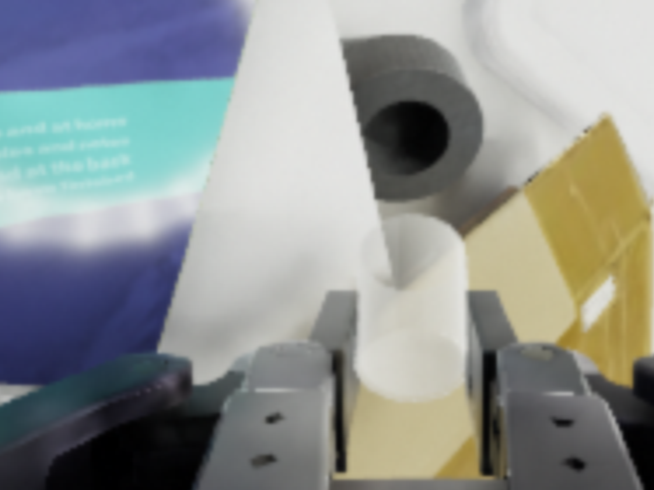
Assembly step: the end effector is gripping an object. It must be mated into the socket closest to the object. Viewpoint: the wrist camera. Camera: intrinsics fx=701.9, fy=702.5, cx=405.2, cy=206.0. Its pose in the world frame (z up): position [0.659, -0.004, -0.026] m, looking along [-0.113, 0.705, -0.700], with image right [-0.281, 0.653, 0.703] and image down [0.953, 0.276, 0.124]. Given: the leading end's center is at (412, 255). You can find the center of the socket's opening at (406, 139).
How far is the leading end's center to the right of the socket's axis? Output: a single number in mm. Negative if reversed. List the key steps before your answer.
Leading end at (412, 255), socket at (406, 139)
Gap along the axis ≈ 52.8 mm
Pushed straight in, it lands at (380, 129)
Its miss has a component of 22.1 px to the left
Scale that way ≈ 3.48 px/mm
Offset = 22.1 / 3.48 = 6.4 mm
So: -6.4
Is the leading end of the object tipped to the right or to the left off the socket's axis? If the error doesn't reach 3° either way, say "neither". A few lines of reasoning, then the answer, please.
Leading end at (412, 255)
30 mm back along its center line: (412, 360)
If it were straight, that would be at (438, 359)
The difference has a component of 24.6 px to the left
At about 5.16 px/mm, that's 24.6 / 5.16 = 4.8 mm
Its rear end leans asin(4.8 / 30) = 9° that way, so its leading end points to the right
So: Right
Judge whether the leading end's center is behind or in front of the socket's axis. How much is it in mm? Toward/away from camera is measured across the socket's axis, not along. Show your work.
Leading end at (412, 255), socket at (406, 139)
Gap along the axis ≈ 52.8 mm
Pushed straight in, it lands at (380, 129)
Its miss has a component of 16.7 px toward the viewer
Scale that way ≈ 2.9 px/mm
Offset = 16.7 / 2.9 = 5.8 mm
So: 5.8 mm in front
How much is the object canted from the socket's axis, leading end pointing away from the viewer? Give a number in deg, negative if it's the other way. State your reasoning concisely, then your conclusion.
Leading end at (412, 255)
30 mm back along its center line: (412, 360)
If it were straight, that would be at (438, 359)
The difference has a component of 4.6 px toward the viewer
At about 3.23 px/mm, that's 4.6 / 3.23 = 1.4 mm
Its rear end leans asin(1.4 / 30) = 3° that way, so its leading end points away from the viewer
So: 3
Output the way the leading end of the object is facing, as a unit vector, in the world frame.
[-0.68, 0.38, -0.62]
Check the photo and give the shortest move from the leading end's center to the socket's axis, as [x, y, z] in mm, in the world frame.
[0.0, 8.1, 2.9]
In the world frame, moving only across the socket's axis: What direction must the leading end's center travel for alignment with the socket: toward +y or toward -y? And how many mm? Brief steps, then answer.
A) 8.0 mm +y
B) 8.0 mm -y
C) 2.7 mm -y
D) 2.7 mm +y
Move to the right ≈ 6.3 mm, along [-0.52, 0.55, 0.65]
Move away from the viewer ≈ 5.8 mm, along [0.57, 0.79, -0.21]
y: 6.3 × 0.55 + 5.8 × 0.79 = 8.0 mm
So: A
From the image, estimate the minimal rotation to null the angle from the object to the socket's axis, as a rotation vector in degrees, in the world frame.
[-7, -6, 4]
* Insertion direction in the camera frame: [-0.16, -0.62, 0.77]
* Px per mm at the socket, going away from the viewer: 2.8
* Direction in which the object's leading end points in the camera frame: [0.00, -0.62, 0.78]
